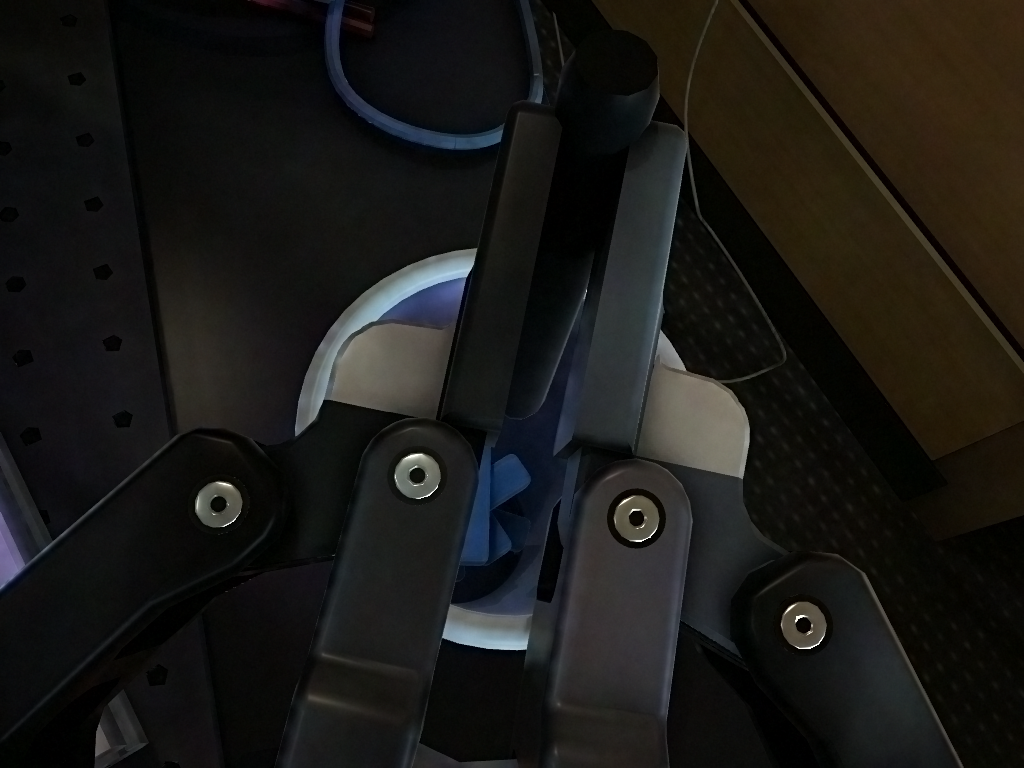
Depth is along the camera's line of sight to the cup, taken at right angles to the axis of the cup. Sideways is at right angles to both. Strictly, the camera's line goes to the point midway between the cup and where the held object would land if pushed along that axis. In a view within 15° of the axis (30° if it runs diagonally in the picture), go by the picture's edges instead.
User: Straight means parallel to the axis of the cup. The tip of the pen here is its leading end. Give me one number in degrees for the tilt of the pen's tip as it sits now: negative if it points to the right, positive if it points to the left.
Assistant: -4.6°
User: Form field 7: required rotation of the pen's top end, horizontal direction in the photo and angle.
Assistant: Right, 4.6°
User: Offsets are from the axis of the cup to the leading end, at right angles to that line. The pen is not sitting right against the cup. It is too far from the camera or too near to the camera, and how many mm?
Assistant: Too far from the camera, by 3.4 mm.
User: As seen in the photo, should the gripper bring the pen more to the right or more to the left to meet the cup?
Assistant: It should bring it more to the right.
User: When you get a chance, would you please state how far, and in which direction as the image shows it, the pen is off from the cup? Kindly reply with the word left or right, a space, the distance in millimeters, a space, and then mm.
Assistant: left 2.1 mm
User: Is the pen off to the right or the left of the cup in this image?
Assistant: The left
